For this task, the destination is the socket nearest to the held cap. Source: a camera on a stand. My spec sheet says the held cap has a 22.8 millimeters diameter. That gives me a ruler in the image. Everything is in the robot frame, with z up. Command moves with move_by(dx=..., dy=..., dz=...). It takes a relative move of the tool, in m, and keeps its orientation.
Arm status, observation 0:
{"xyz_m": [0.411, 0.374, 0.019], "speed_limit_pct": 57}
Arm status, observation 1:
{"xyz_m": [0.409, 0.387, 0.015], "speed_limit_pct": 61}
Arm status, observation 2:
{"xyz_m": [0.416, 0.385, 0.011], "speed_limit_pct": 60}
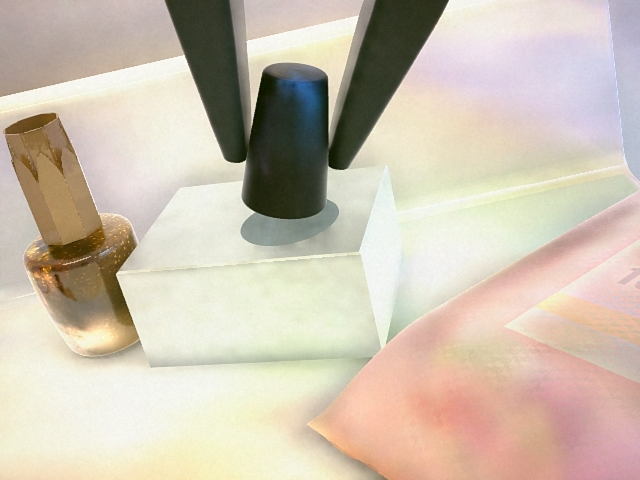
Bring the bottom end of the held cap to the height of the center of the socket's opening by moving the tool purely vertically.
move_by(dx=0.000, dy=0.000, dz=-0.006)
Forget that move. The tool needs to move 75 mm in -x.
move_by(dx=-0.075, dy=0.000, dz=0.000)
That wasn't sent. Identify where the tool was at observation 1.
[0.409, 0.387, 0.015]
